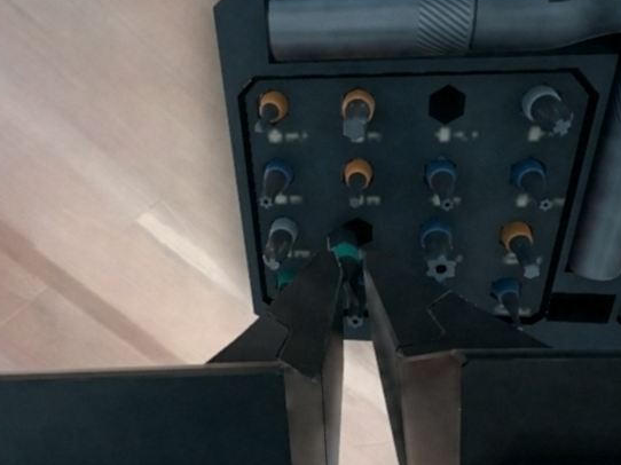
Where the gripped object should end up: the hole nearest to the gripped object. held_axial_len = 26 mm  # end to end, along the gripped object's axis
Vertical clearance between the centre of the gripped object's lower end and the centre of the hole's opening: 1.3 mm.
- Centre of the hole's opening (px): (357, 232)
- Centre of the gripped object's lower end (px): (341, 238)
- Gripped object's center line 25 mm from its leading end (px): (351, 292)
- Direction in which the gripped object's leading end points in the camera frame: [-0.01, -0.43, 0.90]
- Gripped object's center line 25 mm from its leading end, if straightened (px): (331, 302)
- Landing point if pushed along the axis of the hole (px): (341, 236)

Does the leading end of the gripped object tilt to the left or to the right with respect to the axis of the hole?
Left

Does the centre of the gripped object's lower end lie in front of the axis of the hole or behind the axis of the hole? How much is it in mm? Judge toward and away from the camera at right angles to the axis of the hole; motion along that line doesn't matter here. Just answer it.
Behind, 1.5 mm

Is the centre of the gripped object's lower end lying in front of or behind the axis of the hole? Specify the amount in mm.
Behind, 1.5 mm

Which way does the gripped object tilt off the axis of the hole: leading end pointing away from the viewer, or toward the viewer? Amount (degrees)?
Away, 6.6 deg

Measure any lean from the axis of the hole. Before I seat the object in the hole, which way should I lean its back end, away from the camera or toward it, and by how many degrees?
Away from the camera, by 6.6 degrees.
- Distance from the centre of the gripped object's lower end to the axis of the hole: 4.0 mm
